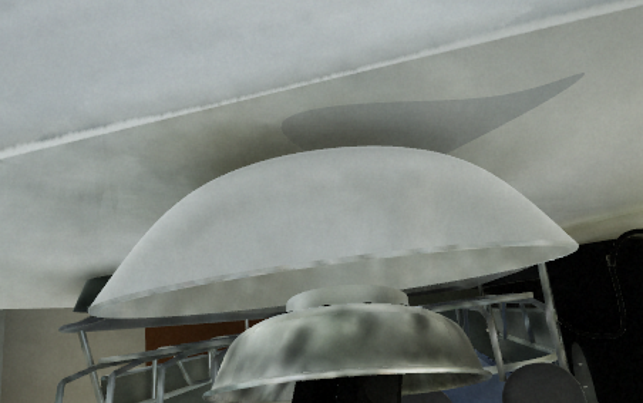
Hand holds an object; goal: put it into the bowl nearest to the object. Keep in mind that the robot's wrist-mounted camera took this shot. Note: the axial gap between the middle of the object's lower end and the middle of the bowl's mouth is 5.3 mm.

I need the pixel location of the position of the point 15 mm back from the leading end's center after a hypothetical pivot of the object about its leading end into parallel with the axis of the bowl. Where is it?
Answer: (354, 352)
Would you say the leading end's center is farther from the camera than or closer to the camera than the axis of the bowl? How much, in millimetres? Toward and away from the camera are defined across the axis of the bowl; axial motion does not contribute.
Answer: Can't tell exactly from this view: probably between 18.0 mm closer and 10.0 mm farther. A closer look or another angle would help.
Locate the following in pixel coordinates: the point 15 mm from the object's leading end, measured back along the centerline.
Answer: (349, 352)
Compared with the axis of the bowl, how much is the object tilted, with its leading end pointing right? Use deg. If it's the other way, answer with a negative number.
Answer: 5
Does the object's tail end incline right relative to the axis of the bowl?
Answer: No
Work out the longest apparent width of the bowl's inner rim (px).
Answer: 465
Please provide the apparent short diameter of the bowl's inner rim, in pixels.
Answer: 37
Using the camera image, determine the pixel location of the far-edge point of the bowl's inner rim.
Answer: (347, 295)
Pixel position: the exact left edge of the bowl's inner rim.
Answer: (132, 317)
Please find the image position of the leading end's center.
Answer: (347, 303)
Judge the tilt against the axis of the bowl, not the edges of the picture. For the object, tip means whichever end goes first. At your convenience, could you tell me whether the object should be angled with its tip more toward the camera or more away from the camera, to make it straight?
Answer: Toward
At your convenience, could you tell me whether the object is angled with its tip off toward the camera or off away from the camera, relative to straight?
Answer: Away
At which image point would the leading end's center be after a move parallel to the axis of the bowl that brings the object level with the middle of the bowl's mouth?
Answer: (345, 286)
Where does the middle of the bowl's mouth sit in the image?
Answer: (346, 286)
